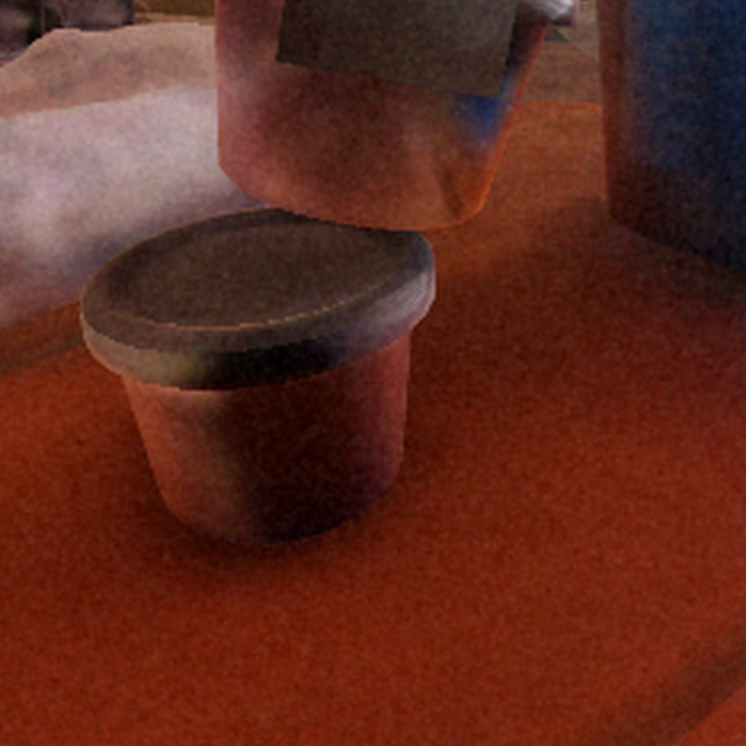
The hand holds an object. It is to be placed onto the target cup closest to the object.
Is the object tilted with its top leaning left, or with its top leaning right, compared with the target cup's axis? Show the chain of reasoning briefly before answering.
Bottom at (348, 183)
10 mm back along its center line: (362, 98)
If it were straight, that would be at (339, 97)
The difference has a component of 21.8 px right
At about 8.84 px/mm, that's 21.8 / 8.84 = 2.5 mm
Its top leans asin(2.5 / 10) = 14° that way, so its bottom points left
Answer: Right
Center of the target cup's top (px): (258, 254)
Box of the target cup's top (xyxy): [80, 202, 433, 342]
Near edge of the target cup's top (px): (251, 340)
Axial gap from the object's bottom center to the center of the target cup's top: 8.1 mm
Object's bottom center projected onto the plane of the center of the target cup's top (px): (355, 251)
